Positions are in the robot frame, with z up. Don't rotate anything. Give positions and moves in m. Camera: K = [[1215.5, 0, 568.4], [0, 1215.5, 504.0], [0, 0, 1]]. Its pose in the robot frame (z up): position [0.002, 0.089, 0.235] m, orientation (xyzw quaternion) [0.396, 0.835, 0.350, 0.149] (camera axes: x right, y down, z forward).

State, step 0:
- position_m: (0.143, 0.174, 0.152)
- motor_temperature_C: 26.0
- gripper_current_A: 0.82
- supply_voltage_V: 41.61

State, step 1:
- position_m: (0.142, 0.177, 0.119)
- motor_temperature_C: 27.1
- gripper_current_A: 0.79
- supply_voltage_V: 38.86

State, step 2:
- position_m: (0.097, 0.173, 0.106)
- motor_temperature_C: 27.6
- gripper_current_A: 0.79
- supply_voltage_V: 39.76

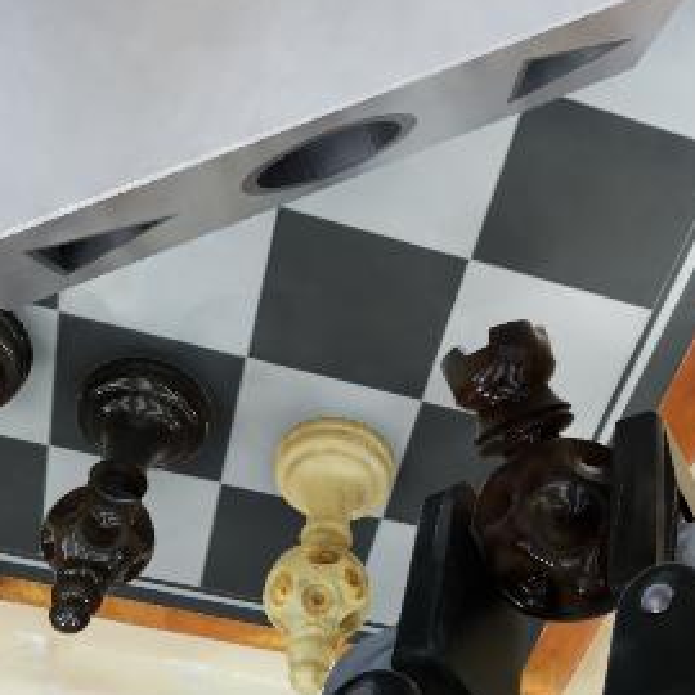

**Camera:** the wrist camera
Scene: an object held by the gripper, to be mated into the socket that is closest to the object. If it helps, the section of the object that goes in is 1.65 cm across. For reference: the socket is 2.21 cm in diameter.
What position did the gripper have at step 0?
(0.143, 0.174, 0.152)

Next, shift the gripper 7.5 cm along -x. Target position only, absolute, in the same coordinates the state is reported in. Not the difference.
(0.022, 0.173, 0.106)
